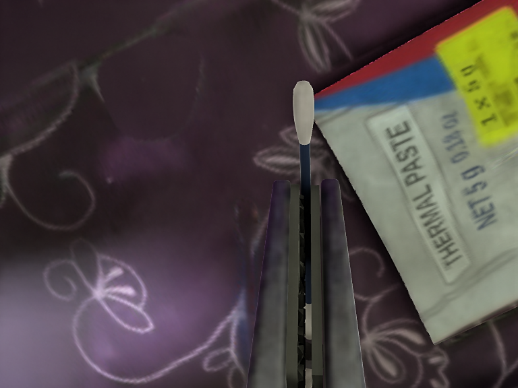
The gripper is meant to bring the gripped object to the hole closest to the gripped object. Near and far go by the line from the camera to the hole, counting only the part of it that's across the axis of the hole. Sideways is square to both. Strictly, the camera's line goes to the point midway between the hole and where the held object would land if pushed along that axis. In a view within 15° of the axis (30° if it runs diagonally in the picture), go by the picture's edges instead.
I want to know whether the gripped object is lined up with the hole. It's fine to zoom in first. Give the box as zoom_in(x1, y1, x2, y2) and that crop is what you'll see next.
zoom_in(260, 250, 390, 380)
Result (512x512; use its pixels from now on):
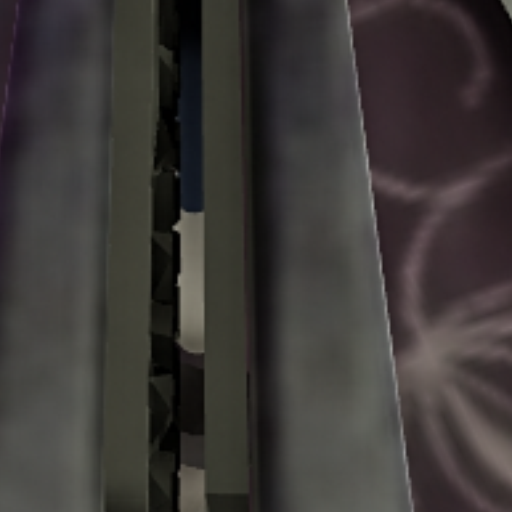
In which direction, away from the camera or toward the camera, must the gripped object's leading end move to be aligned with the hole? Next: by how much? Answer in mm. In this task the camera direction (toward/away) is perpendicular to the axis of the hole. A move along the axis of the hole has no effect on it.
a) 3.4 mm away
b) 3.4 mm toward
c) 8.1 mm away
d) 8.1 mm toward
b
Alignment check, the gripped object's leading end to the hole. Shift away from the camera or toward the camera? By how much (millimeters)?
Toward, 3.4 mm
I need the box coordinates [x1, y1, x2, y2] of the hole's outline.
[148, 362, 231, 435]
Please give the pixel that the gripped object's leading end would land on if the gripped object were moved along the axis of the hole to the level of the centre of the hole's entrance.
(189, 359)
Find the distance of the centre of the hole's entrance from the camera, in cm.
18.1 cm
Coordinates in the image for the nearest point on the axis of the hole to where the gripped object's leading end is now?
(198, 384)
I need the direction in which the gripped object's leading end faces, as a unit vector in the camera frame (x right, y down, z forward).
[0.07, 0.80, 0.59]
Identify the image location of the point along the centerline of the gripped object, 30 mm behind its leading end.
(189, 39)
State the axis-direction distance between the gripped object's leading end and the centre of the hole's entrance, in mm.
1.6 mm
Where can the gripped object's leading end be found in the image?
(197, 345)
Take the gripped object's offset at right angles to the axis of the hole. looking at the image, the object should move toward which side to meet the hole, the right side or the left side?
the right side
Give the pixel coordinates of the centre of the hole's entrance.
(189, 398)
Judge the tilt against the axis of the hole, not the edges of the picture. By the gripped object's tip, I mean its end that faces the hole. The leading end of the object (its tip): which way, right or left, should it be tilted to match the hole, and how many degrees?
Left, 20°
